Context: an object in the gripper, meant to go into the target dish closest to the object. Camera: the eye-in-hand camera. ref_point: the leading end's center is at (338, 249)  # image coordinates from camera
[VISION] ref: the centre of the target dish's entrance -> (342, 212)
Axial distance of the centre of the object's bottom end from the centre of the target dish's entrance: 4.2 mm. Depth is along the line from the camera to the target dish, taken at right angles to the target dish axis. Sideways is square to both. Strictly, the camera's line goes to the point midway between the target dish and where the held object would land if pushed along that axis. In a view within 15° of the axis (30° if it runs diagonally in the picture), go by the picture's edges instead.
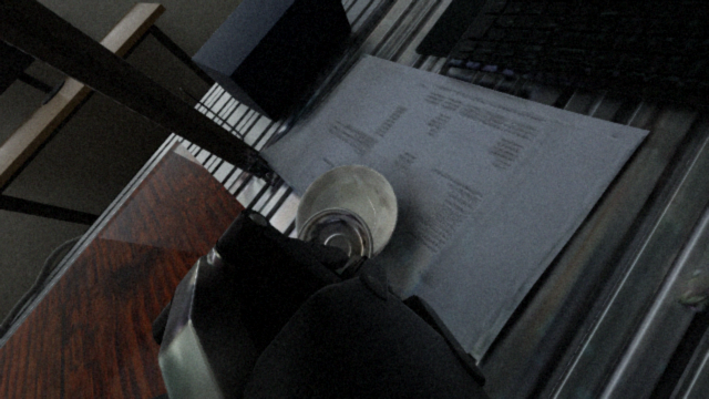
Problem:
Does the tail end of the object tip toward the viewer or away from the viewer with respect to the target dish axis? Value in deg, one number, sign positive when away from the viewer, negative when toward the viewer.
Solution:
-6

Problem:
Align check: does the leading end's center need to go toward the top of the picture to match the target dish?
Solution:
Yes

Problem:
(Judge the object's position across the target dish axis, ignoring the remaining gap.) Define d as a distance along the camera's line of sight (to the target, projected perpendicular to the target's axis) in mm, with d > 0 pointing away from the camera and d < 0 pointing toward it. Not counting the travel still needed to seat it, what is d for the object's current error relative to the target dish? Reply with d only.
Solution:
-17.7

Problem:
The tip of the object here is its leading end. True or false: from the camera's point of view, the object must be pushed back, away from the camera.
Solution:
True

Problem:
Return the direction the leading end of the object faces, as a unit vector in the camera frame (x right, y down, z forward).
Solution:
[0.29, 0.32, 0.90]

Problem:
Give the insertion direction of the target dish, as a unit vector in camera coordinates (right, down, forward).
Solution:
[0.37, 0.37, 0.86]

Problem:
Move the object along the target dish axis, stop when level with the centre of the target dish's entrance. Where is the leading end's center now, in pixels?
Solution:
(340, 250)
